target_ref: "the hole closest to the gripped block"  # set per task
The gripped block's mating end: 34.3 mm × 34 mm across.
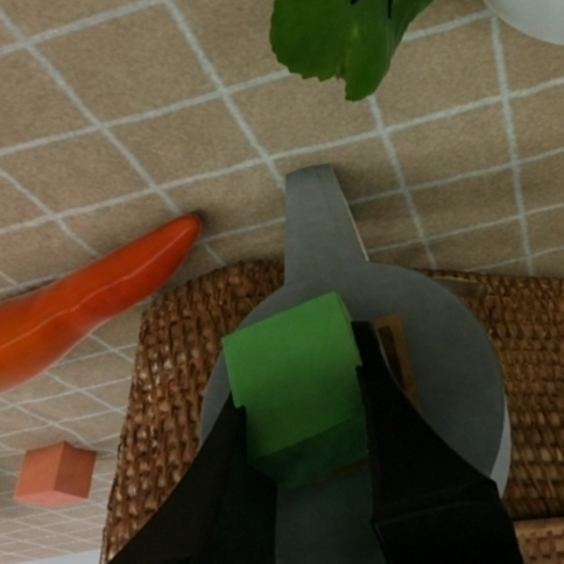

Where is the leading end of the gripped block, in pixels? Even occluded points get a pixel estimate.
x=329, y=409
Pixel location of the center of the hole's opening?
x=345, y=395
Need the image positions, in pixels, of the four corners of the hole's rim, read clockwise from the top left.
x=282, y=355, x=390, y=325, x=417, y=441, x=295, y=475
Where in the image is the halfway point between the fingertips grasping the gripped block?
x=317, y=375
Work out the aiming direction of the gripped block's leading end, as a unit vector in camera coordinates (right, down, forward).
[0.21, 0.60, 0.78]
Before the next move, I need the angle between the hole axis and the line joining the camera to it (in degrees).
24
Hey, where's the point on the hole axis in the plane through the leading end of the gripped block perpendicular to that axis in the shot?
x=344, y=394
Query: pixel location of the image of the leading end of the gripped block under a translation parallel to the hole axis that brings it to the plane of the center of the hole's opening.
x=329, y=410
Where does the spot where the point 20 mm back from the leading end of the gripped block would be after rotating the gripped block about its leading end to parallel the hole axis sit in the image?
x=309, y=385
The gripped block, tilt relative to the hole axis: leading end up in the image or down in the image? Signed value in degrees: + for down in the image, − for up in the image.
-2
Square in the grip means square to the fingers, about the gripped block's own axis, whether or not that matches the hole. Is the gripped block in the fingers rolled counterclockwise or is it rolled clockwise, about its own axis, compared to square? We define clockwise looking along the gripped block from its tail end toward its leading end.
Counterclockwise
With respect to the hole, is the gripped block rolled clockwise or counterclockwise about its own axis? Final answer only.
Counterclockwise
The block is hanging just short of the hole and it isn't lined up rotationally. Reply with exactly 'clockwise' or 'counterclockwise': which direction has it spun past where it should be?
counterclockwise
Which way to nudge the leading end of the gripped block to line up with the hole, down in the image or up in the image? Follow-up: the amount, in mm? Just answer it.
4.1 mm up
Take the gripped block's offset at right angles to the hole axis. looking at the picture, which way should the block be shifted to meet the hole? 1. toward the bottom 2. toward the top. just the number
2
